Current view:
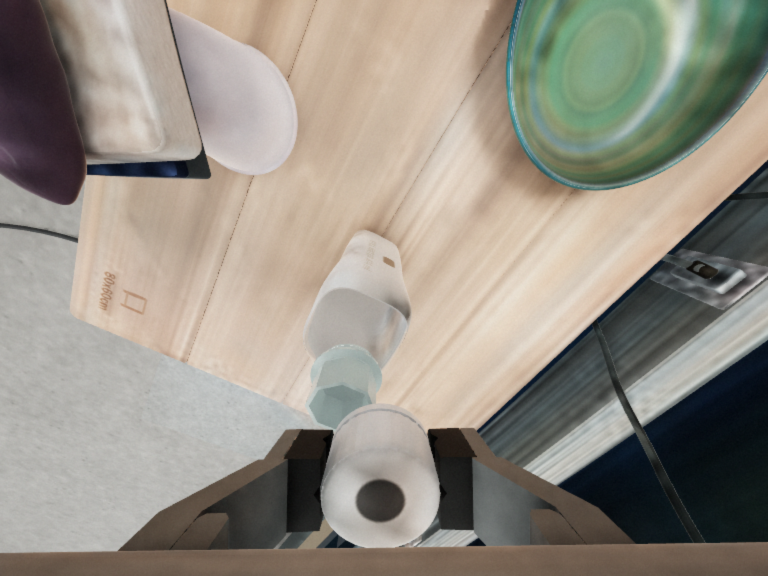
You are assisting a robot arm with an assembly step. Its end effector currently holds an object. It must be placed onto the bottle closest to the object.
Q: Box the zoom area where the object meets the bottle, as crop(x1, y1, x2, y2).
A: crop(240, 300, 480, 540)
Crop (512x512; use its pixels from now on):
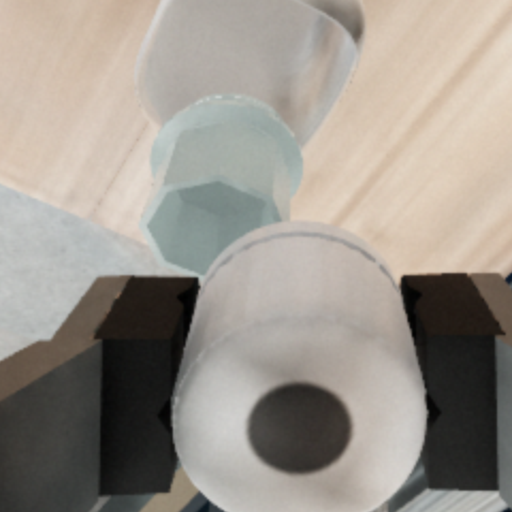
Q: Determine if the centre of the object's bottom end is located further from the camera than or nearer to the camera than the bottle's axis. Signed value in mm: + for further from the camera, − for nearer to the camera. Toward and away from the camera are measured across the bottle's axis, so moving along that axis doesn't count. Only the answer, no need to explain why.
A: 0.6
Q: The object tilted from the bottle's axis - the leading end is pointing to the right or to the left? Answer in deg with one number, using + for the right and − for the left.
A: 1.0
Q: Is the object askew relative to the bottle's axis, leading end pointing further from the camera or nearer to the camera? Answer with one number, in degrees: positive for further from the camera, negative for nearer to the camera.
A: 13.8
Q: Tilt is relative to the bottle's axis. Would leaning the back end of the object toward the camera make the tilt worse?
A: Yes
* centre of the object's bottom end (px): x=299, y=313
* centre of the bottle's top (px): x=213, y=232
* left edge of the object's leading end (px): x=196, y=303
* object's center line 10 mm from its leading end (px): x=299, y=372
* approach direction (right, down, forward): [0.00, -0.38, 0.93]
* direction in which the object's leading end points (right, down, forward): [-0.01, -0.15, 0.99]
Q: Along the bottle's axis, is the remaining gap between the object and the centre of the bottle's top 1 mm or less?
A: no
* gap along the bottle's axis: 12.6 mm
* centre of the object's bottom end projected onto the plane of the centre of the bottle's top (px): x=300, y=242
